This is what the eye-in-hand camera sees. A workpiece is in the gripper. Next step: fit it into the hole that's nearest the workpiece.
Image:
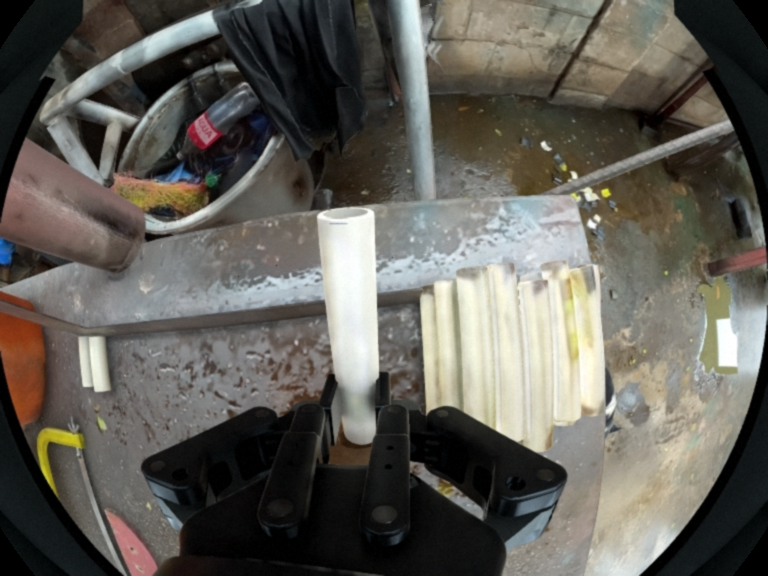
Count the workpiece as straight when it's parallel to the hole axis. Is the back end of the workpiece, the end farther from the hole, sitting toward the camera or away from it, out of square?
Toward the camera

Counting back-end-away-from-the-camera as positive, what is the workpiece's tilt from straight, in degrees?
-22 degrees

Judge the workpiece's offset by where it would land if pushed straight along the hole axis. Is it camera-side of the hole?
Yes.

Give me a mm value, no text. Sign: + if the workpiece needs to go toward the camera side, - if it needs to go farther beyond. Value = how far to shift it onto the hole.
-5.4

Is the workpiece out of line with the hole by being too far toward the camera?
Yes

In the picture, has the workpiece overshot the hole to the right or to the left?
It has overshot to the right.

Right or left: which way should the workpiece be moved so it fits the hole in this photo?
left

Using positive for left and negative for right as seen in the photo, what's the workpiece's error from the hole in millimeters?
-1.9 mm
